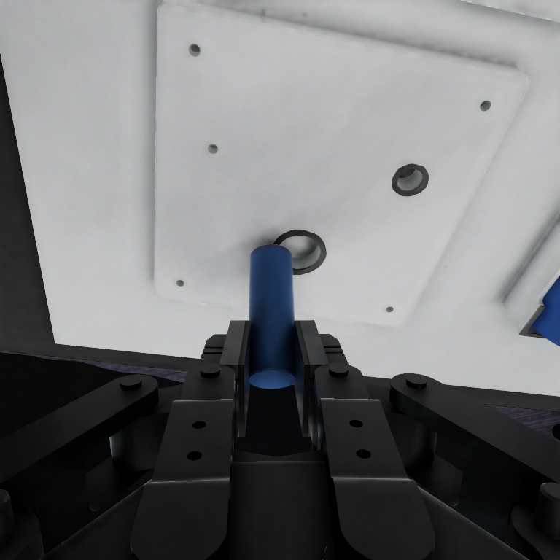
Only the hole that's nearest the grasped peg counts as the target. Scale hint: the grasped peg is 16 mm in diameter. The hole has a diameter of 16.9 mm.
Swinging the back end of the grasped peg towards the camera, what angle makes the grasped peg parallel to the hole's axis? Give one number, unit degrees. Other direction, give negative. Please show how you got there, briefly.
Leading end at x=271, y=256
30 mm back along its center line: x=271, y=325
If it were straight, that would be at x=271, y=311
The difference has a component of 16.0 px away from the camera
At about 2.08 px/mm, that's 16.0 / 2.08 = 7.7 mm
Its back end leans asin(7.7 / 30) = 15° that way, so its leading end points towards the camera
Final answer: 15

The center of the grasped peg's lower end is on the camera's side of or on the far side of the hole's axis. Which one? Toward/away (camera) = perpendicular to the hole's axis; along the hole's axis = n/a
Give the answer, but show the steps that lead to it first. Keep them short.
Leading end at x=271, y=256, hole at x=298, y=253
Gap along the axis ≈ 4.0 mm
Pushed straight in, it lands at x=271, y=249
Its miss has a component of 4.6 px towards the camera
Scale that way ≈ 2.05 px/mm
Offset = 4.6 / 2.05 = 2.2 mm
Final answer: camera's side
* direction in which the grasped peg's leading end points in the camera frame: [-0.02, -0.83, 0.56]
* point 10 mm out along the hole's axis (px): x=299, y=269
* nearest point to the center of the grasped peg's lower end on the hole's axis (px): x=299, y=259
